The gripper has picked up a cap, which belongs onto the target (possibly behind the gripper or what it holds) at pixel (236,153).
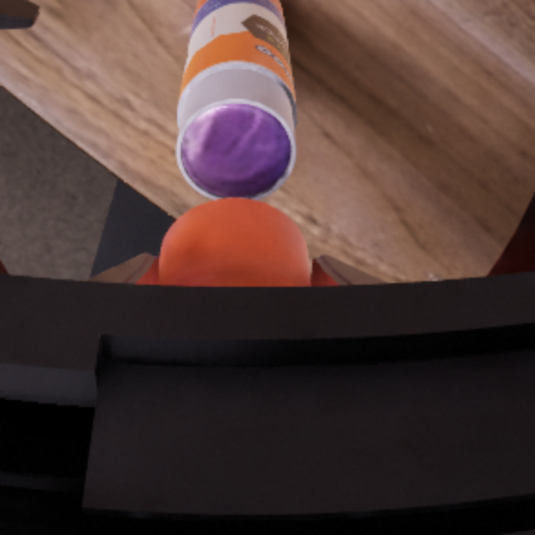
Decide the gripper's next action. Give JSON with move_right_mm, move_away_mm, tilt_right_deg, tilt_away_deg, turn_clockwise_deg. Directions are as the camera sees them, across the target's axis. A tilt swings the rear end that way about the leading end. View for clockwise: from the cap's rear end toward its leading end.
{"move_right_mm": 0.0, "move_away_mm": -11.0, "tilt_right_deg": -1, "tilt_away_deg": 1, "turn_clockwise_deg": 0}

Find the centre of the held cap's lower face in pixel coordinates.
x=234, y=259

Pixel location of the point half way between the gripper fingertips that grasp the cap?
x=228, y=274

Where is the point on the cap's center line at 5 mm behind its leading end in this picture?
x=234, y=273

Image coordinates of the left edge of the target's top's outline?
x=175, y=151

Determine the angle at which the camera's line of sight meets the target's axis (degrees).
26

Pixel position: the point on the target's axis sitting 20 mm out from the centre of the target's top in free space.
x=235, y=198

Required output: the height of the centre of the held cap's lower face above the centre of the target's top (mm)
24

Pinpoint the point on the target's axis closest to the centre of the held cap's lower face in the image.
x=235, y=209

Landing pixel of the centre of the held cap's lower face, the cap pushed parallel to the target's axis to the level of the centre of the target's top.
x=235, y=199

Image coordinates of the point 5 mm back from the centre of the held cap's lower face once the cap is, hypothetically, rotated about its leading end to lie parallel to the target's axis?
x=233, y=273
